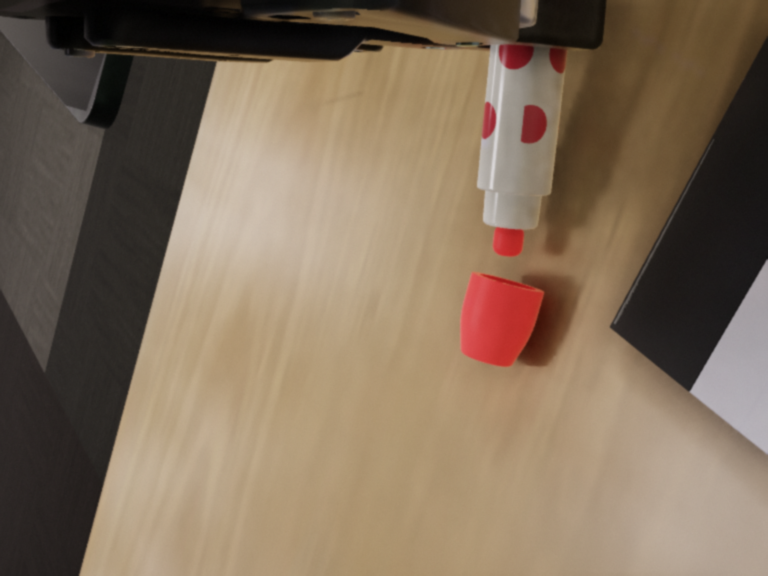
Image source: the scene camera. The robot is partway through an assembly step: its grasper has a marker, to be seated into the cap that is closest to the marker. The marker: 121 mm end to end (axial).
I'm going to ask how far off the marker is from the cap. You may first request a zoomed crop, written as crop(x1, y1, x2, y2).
crop(410, 60, 720, 370)
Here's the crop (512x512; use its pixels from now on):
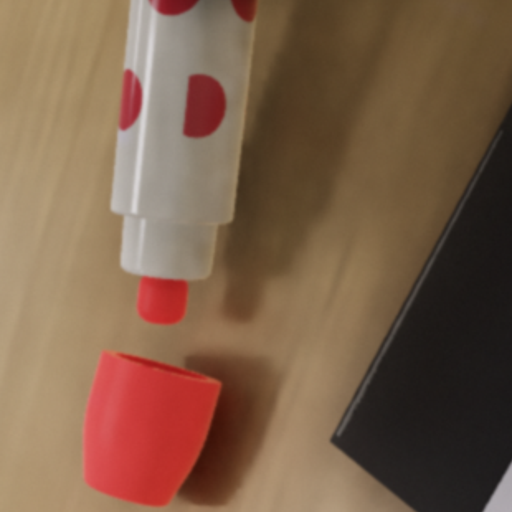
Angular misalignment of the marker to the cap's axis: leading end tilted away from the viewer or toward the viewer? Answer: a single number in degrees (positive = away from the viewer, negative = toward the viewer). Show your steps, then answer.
If it were straight, the marker would be seen about 88° from end-on
It's seen about 80° from end-on
Its tail end leans 88 - 80 = 8° toward the viewer, so its leading end points away from the viewer
Final answer: 8
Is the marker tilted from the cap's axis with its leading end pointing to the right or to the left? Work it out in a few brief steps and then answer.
Leading end at (159, 322)
30 mm back along its center line: (182, 107)
If it were straight, that would be at (218, 114)
The difference has a component of 36.2 px to the left
At about 7.3 px/mm, that's 36.2 / 7.3 = 5.0 mm
Its tail end leans asin(5.0 / 30) = 10° that way, so its leading end points to the right
Final answer: Right
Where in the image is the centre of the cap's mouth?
(161, 366)
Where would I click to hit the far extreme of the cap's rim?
(162, 363)
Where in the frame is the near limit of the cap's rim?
(160, 370)
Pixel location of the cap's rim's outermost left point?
(115, 353)
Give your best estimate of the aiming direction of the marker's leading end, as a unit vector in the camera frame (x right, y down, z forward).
[-0.07, 0.97, 0.21]
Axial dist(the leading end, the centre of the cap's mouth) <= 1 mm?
No
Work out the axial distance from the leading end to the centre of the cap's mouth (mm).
5.9
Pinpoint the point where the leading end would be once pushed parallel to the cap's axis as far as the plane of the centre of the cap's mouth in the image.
(148, 362)
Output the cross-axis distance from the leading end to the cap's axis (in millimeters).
2.3
